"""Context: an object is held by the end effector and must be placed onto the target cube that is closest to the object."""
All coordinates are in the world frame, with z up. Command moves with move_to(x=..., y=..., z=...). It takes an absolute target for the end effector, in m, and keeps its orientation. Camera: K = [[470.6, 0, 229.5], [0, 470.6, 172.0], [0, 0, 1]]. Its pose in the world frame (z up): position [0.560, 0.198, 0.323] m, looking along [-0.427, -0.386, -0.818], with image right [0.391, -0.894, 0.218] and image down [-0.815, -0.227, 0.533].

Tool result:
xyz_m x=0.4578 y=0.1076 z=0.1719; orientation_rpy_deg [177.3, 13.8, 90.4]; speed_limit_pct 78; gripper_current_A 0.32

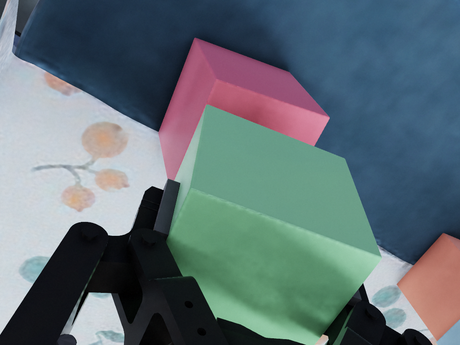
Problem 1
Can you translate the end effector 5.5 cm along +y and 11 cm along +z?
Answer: move_to(x=0.4578, y=0.1626, z=0.2819)

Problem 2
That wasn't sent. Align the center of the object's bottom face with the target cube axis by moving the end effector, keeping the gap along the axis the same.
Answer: move_to(x=0.4611, y=0.0977, z=0.1719)
